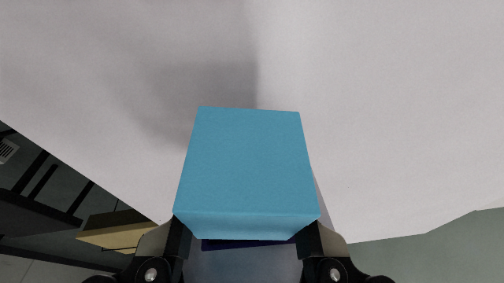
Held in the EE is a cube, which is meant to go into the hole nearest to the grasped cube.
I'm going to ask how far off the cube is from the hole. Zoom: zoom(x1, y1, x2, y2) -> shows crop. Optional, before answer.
zoom(150, 73, 360, 283)
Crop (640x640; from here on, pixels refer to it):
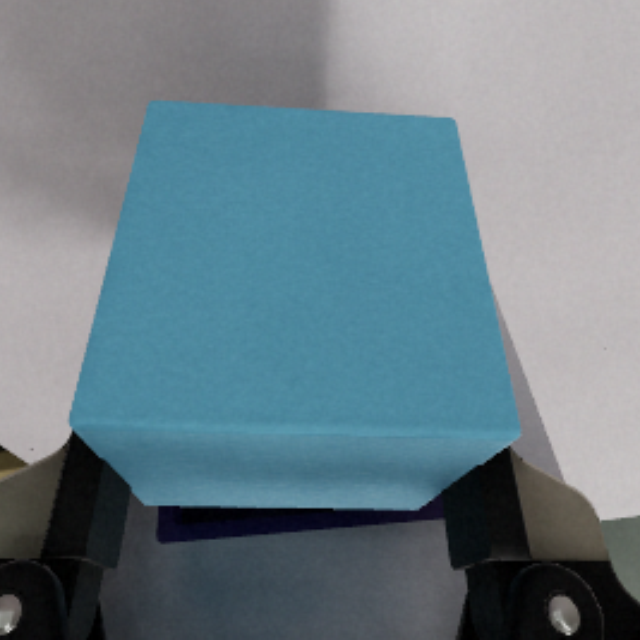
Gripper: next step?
Tilt the cube's back end 6 deg farther from the camera, pivoting on its leading end. Turn it 5 deg counterclockwise, as seen from its back end. Shift the cube 3.2 mm right and 3.0 mm farther from the camera. Then push it straight in.
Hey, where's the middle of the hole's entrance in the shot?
[297, 386]
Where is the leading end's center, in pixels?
[287, 370]
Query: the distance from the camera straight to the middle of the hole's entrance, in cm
15.9 cm
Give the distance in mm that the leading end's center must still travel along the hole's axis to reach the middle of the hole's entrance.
14.1 mm
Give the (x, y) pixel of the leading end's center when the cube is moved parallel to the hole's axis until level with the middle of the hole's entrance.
[283, 395]
